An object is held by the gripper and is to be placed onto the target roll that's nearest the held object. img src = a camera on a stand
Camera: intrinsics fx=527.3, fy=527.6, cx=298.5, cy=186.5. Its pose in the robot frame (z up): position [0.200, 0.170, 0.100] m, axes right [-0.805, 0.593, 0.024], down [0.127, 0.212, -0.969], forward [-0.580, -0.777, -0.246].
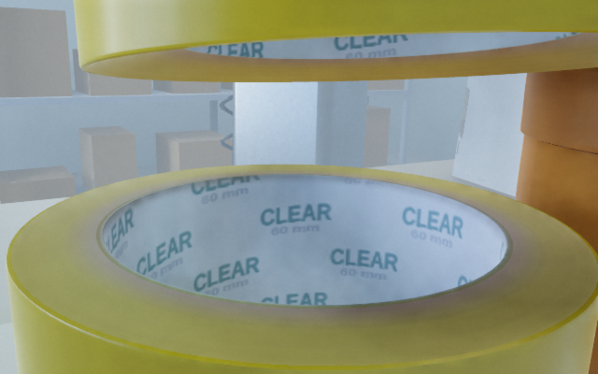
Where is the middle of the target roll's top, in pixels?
(304, 217)

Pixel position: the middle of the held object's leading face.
(372, 69)

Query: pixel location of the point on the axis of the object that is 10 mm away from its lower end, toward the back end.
(372, 22)

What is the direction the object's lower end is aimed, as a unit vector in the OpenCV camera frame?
[0.02, 0.99, 0.15]

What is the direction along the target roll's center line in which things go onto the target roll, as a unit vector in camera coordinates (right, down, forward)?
[-0.02, 0.97, 0.25]

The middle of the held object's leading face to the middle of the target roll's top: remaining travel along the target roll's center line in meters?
0.0322 m

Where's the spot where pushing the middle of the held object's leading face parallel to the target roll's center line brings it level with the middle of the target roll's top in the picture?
(364, 210)

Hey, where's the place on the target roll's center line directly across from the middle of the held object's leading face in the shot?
(308, 68)

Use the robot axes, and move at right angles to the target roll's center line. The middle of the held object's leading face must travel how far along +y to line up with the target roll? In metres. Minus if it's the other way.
-0.0034

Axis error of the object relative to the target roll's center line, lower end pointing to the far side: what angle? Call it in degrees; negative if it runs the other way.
-5

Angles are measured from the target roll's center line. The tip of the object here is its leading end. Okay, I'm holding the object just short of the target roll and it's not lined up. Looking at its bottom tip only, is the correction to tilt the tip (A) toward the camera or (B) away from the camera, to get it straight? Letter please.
B

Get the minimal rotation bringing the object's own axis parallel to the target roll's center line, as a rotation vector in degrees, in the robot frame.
[-6, 1, 0]

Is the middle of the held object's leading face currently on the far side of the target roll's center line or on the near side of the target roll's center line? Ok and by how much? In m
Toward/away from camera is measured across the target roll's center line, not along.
far side, 0.0074 m

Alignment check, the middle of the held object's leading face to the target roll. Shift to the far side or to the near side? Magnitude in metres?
near side, 0.0074 m

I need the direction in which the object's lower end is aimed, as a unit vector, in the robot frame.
[0.02, 0.10, -0.99]

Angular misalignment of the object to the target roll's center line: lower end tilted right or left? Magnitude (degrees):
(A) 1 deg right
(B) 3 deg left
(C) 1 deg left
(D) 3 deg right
D

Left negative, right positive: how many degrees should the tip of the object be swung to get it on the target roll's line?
-3°

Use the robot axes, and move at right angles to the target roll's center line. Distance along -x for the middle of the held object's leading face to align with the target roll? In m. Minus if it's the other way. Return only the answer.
-0.0151
